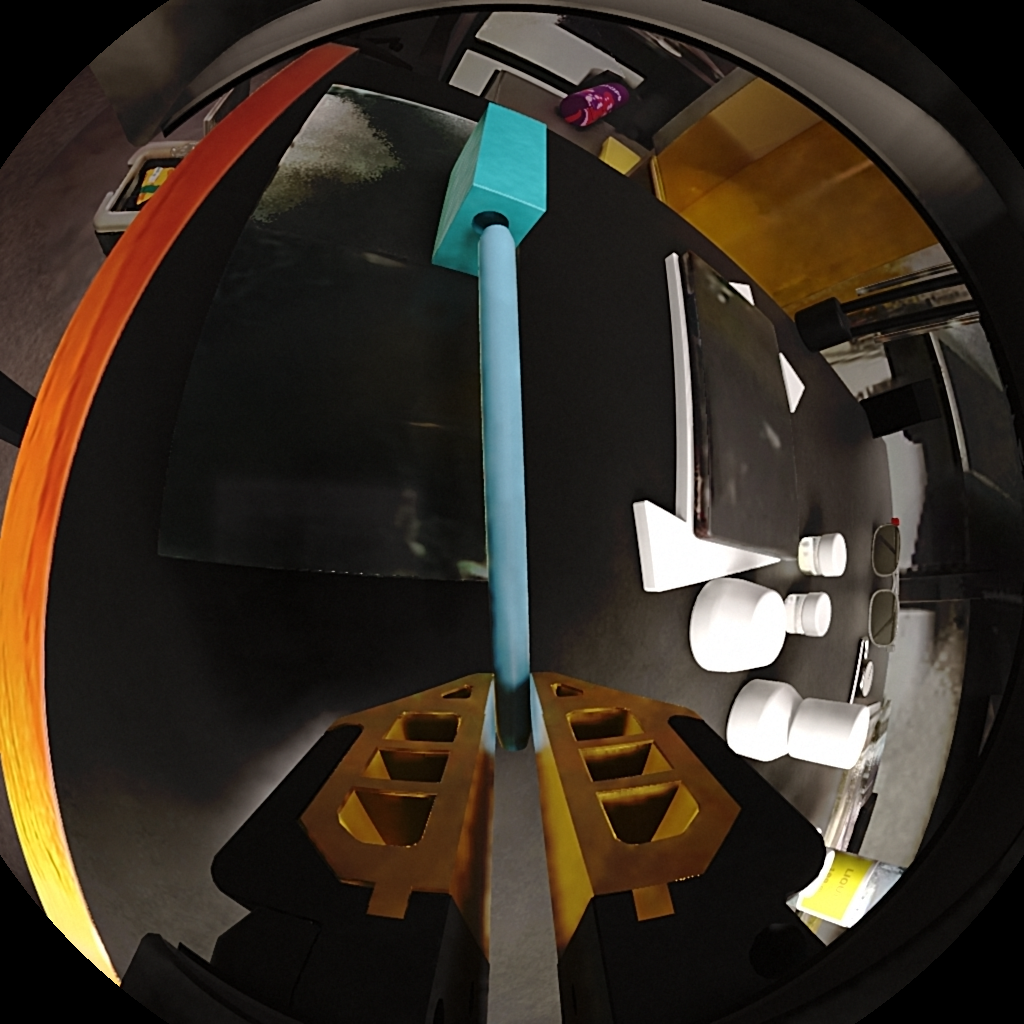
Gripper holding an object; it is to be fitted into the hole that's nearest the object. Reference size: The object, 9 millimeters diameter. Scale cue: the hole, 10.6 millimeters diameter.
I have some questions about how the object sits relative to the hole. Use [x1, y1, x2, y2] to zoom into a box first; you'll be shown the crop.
[400, 120, 610, 330]
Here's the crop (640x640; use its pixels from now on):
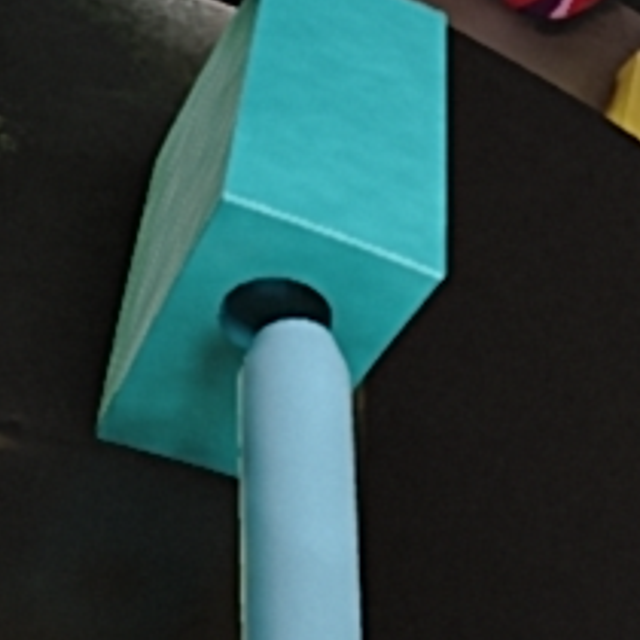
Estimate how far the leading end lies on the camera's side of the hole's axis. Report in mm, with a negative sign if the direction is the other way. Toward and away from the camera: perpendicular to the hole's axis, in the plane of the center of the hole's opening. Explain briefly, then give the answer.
Leading end at (292, 345), hole at (275, 316)
Gap along the axis ≈ 9.8 mm
Pushed straight in, it lands at (300, 274)
Its miss has a component of 44.9 px toward the camera
Scale that way ≈ 7.69 px/mm
Offset = 44.9 / 7.69 = 5.8 mm
So: 5.8
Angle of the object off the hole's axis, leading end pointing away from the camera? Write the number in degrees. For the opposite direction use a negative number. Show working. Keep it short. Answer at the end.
Leading end at (292, 345)
20 mm back along its center line: (298, 534)
If it were straight, that would be at (274, 519)
The difference has a component of 14.3 px away from the camera
At about 7.69 px/mm, that's 14.3 / 7.69 = 1.9 mm
Its back end leans asin(1.9 / 20) = 5° that way, so its leading end points toward the camera
So: -5
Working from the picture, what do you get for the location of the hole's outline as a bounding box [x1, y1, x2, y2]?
[217, 276, 333, 355]
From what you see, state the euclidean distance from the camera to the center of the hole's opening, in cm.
12.8 cm
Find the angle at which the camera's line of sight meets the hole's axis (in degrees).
43 deg
